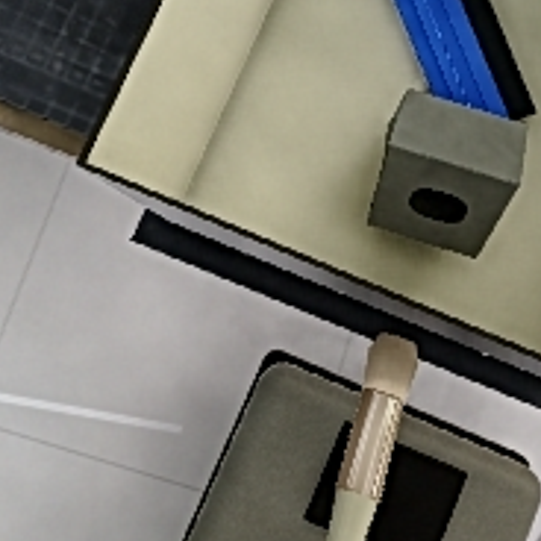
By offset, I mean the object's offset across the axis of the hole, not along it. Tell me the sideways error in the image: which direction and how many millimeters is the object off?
Left, 2.1 mm

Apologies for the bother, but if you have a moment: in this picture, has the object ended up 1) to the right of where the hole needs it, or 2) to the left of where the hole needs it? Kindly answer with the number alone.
2

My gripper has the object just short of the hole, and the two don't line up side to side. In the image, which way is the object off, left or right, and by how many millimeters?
Left, 2.1 mm
